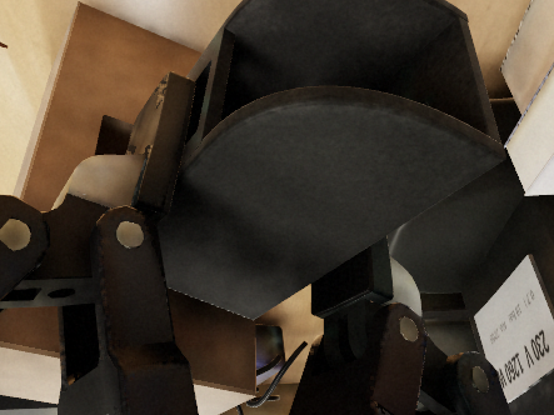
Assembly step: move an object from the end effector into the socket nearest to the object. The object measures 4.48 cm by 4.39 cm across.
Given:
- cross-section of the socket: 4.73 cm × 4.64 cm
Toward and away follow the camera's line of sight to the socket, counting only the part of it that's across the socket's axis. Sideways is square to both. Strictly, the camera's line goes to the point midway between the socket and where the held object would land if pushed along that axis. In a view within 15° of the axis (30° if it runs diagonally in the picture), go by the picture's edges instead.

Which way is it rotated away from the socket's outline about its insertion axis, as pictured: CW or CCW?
CW

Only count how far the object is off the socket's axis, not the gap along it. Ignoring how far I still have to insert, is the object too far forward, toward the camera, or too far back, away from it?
It's too far forward.

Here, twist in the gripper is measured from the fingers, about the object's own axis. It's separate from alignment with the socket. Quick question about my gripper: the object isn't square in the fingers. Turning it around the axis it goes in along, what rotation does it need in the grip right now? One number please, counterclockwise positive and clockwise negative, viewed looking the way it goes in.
4°

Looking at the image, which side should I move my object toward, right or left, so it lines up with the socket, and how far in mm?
Left, 13 mm

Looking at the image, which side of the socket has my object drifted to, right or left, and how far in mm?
Right, 13 mm

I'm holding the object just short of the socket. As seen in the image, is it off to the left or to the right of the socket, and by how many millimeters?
To the right, 13 mm
